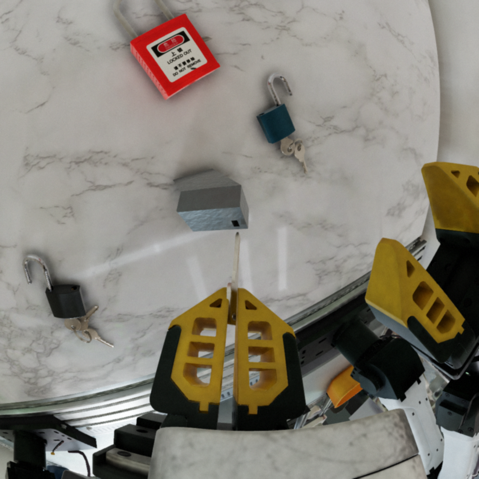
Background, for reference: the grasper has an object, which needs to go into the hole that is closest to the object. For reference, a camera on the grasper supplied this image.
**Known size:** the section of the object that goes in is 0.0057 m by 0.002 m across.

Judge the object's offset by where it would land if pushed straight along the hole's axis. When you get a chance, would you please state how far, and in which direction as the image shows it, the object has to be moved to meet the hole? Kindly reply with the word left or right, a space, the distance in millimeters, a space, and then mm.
left 1.9 mm
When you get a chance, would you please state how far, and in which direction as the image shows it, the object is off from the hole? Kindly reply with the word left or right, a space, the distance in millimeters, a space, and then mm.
right 1.9 mm
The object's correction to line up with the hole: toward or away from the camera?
Toward
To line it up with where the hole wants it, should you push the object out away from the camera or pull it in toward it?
Pull in
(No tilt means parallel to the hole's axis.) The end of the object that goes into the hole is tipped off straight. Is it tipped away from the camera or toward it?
toward
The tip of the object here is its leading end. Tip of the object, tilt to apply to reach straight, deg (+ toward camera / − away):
-3°
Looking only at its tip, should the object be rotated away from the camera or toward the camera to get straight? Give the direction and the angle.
Away from the camera, 3°
